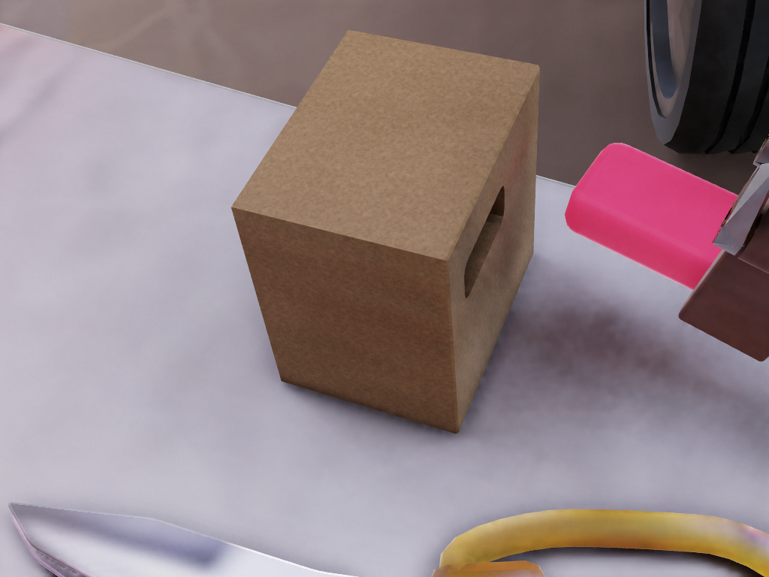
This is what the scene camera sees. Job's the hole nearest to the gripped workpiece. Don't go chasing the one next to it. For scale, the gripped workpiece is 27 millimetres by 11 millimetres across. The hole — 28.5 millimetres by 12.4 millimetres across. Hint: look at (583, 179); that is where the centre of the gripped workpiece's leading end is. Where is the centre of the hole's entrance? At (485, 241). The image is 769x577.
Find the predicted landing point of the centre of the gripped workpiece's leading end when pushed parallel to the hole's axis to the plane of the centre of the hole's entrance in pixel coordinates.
(517, 165)
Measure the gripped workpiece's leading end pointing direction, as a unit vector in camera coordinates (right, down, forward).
[-0.85, -0.45, 0.26]
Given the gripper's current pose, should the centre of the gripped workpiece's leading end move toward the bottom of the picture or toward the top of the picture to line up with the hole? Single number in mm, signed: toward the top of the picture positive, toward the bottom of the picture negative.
-19.2
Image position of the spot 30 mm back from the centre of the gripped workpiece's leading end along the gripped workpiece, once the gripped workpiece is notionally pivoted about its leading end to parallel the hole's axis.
(711, 207)
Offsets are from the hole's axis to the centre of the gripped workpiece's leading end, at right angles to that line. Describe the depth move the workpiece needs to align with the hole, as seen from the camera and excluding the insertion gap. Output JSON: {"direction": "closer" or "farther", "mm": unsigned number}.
{"direction": "closer", "mm": 15.3}
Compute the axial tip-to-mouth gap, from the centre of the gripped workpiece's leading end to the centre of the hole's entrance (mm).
16.5 mm
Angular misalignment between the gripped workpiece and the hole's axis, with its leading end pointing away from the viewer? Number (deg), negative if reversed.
-1
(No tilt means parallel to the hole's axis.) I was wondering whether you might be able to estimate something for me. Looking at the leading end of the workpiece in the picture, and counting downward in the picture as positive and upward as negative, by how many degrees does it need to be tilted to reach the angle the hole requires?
+13°
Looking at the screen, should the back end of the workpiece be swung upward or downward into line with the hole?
upward
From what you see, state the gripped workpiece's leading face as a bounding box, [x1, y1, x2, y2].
[558, 136, 608, 223]
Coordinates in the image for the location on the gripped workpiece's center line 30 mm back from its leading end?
(700, 234)
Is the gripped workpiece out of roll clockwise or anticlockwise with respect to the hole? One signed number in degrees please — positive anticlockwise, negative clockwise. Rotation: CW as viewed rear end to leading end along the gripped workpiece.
-6
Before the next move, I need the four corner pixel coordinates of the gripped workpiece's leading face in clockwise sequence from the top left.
(608, 136), (597, 167), (558, 223), (568, 192)
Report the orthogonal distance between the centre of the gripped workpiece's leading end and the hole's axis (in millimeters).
24.5 mm
